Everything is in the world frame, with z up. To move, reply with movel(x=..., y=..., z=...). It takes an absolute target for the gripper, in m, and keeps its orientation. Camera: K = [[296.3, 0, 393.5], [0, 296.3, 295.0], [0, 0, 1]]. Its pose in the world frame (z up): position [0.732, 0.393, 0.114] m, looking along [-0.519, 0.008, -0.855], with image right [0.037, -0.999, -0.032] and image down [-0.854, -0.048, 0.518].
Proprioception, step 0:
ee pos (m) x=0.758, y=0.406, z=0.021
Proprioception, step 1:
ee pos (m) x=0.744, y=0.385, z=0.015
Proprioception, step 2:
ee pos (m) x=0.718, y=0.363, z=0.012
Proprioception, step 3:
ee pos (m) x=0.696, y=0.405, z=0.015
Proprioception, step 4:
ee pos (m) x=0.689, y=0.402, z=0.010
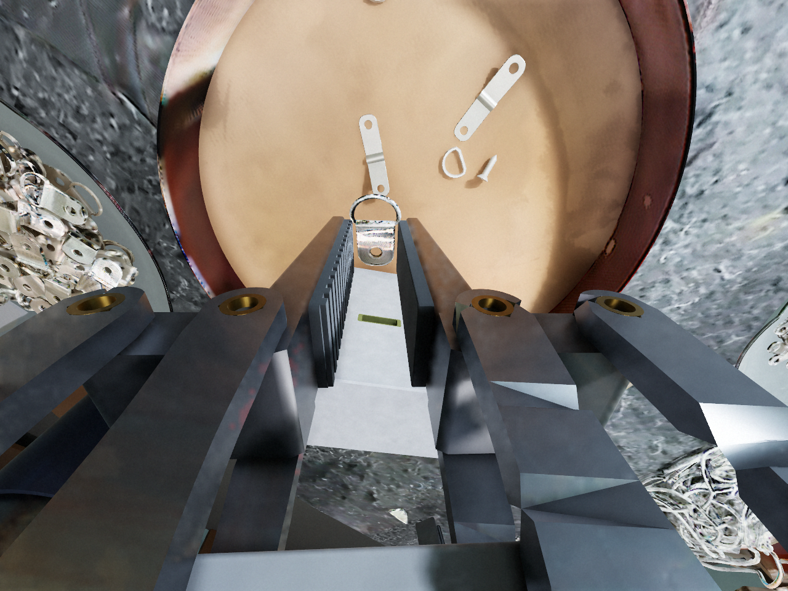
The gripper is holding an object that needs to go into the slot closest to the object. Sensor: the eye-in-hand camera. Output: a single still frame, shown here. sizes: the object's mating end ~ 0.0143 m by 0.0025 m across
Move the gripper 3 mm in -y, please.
movel(x=0.689, y=0.399, z=0.010)
